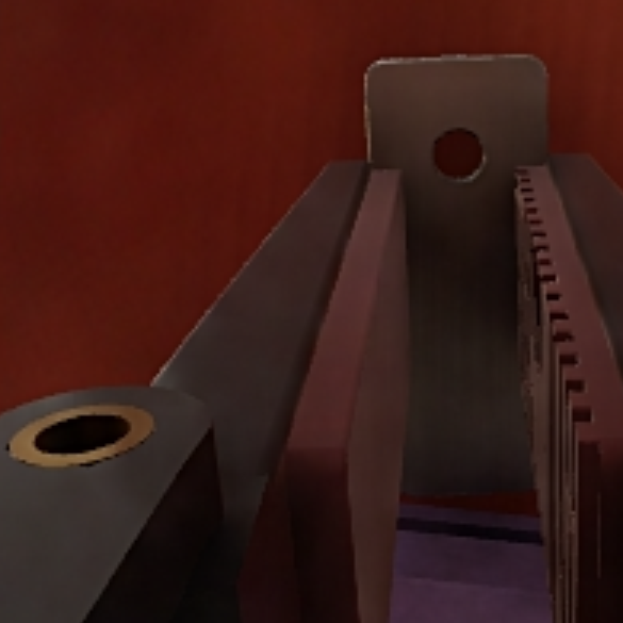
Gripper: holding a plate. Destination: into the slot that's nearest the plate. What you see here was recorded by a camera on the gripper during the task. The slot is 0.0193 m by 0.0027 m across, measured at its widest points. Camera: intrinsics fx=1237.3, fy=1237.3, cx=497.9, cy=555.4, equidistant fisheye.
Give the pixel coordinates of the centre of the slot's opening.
[475, 531]

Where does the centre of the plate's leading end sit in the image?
[471, 493]

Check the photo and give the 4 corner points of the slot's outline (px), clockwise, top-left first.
[392, 516], [564, 534], [562, 547], [386, 528]

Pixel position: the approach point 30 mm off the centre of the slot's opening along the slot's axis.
[481, 270]

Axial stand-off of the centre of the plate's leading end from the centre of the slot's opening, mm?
2 mm

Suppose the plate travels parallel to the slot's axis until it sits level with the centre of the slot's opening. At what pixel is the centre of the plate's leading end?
[470, 507]

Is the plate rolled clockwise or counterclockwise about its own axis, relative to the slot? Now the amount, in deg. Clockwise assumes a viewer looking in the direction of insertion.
12 degrees counterclockwise

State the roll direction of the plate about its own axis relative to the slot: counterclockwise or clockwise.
counterclockwise

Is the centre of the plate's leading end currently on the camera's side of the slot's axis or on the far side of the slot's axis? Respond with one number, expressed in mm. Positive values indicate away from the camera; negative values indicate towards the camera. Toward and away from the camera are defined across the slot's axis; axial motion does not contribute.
5

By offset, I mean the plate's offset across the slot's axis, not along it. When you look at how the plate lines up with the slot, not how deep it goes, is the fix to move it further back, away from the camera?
No

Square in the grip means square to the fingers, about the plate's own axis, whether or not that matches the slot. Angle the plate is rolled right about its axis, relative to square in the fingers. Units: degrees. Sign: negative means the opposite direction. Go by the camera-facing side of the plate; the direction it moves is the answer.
2

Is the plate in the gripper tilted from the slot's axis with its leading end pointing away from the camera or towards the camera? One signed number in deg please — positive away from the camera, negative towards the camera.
-4

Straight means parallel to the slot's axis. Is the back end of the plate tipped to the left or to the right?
left

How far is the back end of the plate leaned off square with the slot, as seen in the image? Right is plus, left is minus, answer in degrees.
-3°

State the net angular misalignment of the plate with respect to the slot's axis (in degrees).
5
